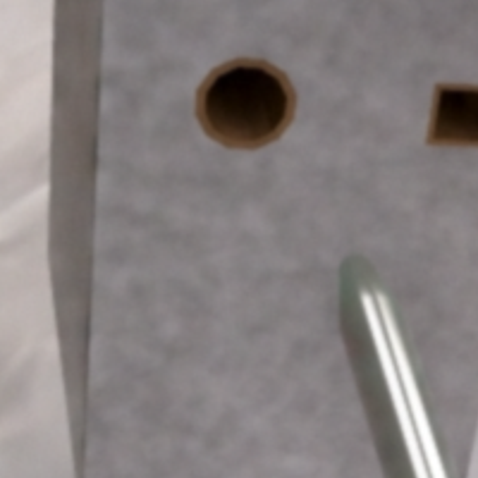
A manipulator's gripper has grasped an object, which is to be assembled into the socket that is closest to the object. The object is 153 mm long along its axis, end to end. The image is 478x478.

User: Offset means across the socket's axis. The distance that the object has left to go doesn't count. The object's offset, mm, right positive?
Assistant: 4.3 mm

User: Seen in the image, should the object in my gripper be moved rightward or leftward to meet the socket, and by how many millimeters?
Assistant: Leftward, 4.3 mm

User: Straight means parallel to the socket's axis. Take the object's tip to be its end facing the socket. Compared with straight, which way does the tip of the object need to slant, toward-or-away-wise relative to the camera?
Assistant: Away from the camera
